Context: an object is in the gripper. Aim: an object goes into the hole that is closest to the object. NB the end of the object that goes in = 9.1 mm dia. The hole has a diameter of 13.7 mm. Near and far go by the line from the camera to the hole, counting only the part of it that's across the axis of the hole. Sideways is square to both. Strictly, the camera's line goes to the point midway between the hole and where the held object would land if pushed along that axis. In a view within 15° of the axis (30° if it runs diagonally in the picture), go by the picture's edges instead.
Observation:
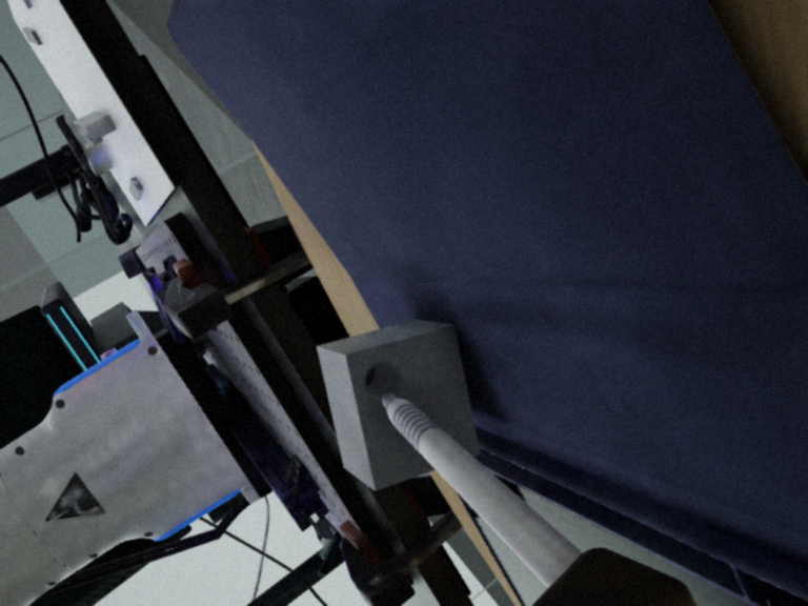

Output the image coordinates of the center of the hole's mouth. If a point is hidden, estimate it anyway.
[383, 380]

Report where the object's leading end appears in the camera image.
[387, 398]

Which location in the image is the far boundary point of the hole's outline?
[400, 387]

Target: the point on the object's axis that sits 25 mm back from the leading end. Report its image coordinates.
[407, 418]

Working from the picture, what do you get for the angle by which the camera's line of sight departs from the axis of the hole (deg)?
22

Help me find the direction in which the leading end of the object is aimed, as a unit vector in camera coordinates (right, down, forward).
[-0.27, -0.12, 0.95]

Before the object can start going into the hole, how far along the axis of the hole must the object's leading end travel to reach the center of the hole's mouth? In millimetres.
7.6 mm

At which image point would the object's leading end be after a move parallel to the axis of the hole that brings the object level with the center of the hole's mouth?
[379, 395]

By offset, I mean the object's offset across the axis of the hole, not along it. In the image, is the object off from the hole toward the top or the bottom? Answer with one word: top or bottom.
bottom

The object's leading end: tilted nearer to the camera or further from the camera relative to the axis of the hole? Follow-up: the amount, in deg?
4° further

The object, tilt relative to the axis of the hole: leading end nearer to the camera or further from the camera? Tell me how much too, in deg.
4° further

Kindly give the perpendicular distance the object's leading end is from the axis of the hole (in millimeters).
5.3
